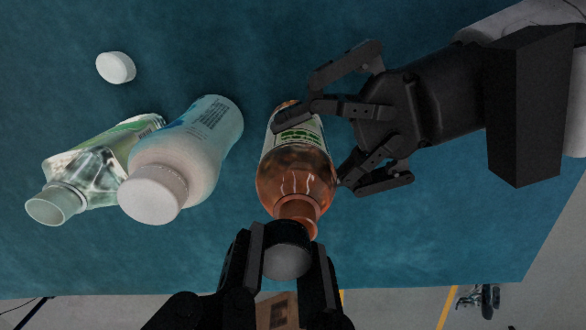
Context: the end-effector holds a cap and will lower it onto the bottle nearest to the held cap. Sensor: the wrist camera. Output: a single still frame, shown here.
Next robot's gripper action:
Tilt the cap's back end 4 degrees to the left, pivoting on its leading end. Move the cap 8.1 mm to the right and 3.3 mm away from the viewer. Then push it straight on.
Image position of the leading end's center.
(283, 238)
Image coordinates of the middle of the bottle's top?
(297, 231)
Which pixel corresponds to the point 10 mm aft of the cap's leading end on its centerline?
(283, 252)
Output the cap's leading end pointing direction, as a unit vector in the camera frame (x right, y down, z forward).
[-0.06, -0.48, 0.87]
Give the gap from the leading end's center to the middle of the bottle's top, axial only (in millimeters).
8.5
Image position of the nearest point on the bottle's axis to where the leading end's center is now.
(297, 242)
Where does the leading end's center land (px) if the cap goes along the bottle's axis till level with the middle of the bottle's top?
(283, 227)
